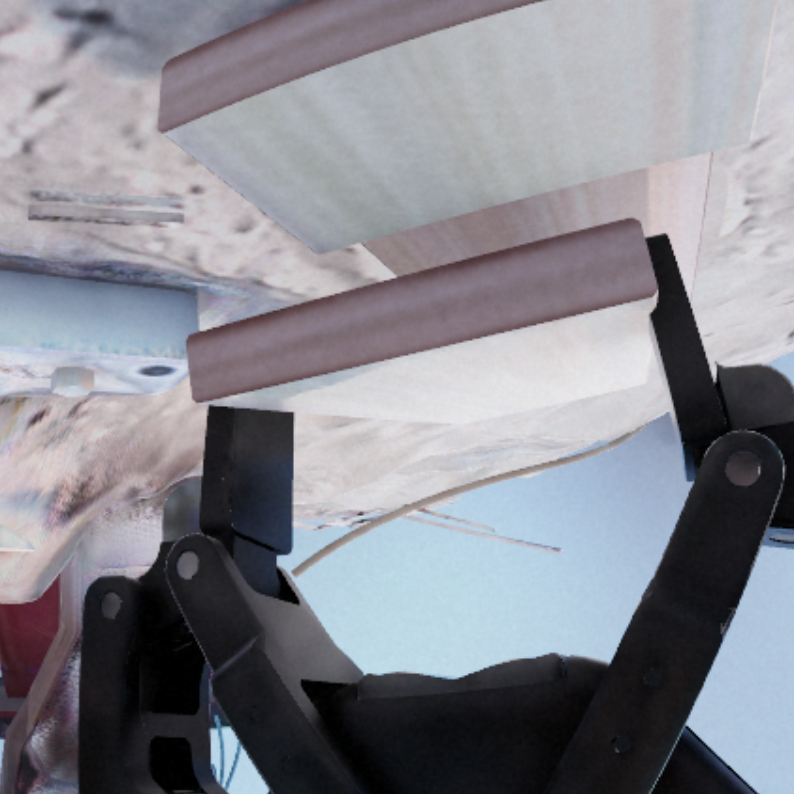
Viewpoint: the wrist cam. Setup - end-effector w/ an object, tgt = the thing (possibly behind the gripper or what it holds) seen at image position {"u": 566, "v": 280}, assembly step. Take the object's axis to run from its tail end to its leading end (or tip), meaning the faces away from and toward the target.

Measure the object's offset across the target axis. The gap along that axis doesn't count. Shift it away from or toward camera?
Toward
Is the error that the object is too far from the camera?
Yes
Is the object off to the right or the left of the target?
It's off to the left.
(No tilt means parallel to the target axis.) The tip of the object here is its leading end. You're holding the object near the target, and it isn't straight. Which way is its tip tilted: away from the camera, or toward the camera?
toward
